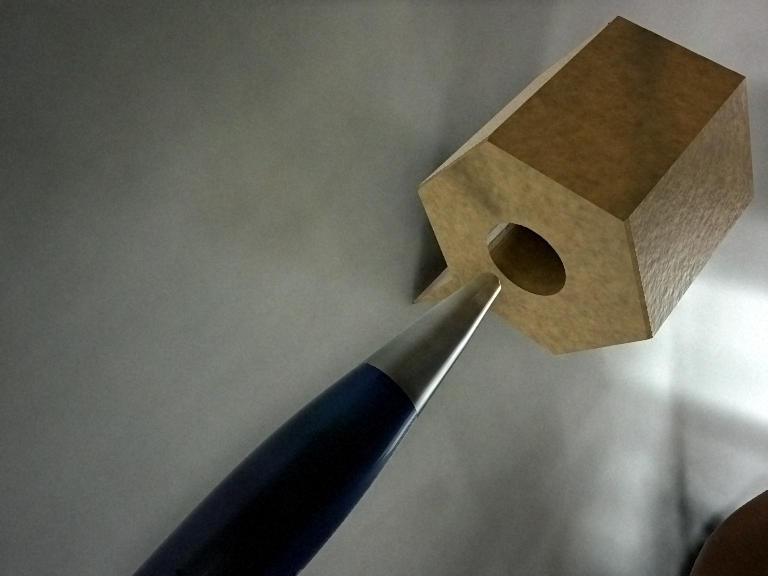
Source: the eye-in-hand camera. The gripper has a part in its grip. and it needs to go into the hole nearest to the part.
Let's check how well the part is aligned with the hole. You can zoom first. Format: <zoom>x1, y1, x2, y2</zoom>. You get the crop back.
<zoom>330, 140, 710, 520</zoom>
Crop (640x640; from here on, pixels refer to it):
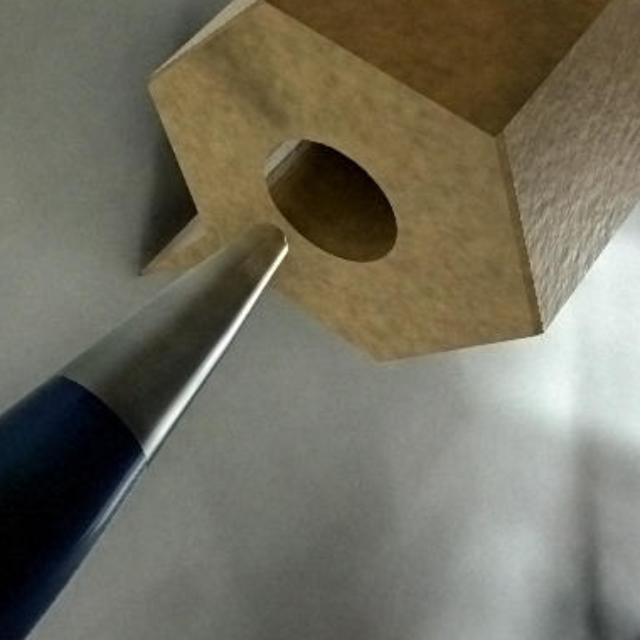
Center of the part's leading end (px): [275, 235]
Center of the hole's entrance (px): [328, 202]
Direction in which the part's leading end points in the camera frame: [0.67, -0.62, 0.41]
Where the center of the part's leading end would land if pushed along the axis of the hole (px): [322, 184]

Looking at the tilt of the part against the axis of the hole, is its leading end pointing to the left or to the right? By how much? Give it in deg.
Right, 1.5 degrees

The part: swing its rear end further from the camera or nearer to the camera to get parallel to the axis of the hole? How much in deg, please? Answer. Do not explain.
Nearer, 1.4 degrees

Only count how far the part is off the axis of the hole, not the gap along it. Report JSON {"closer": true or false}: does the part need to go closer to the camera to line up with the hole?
{"closer": false}

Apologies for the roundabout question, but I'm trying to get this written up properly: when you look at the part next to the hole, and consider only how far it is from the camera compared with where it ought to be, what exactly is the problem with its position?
It's too close to the camera
